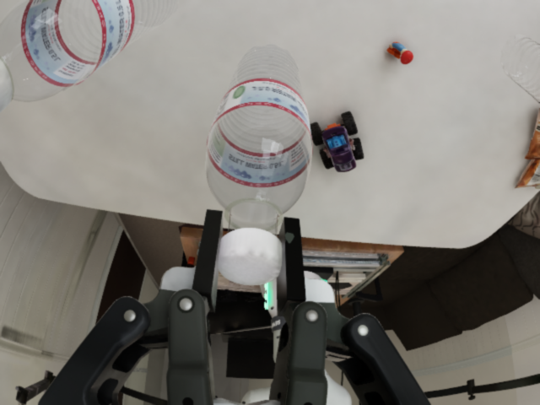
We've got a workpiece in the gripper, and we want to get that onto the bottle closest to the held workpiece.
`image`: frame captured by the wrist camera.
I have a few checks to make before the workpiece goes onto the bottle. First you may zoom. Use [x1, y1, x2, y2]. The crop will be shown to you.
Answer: [210, 200, 310, 300]
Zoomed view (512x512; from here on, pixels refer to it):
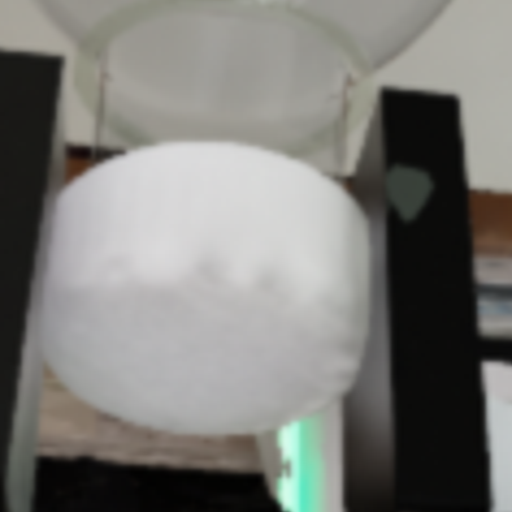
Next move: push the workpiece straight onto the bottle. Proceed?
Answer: Not yet. Tilt the workpiece's rear end 10 degrees further from the camera, pivoting on its leading end. Move the workpiece 1.5 mm nearer to the camera. Then slide it straight on.
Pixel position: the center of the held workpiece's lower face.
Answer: [208, 248]
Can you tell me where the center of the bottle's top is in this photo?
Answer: [216, 182]
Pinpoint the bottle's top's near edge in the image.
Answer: [222, 110]
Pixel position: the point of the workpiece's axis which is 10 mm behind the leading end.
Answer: [204, 343]
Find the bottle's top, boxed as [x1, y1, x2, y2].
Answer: [88, 111, 344, 242]
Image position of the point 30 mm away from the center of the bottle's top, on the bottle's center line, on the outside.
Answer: [195, 510]
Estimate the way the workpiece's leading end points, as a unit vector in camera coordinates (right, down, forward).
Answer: [-0.01, -0.67, 0.75]
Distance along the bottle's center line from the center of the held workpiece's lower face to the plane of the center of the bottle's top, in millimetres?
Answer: 5.8 mm
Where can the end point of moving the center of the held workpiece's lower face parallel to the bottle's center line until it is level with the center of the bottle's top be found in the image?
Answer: [212, 190]
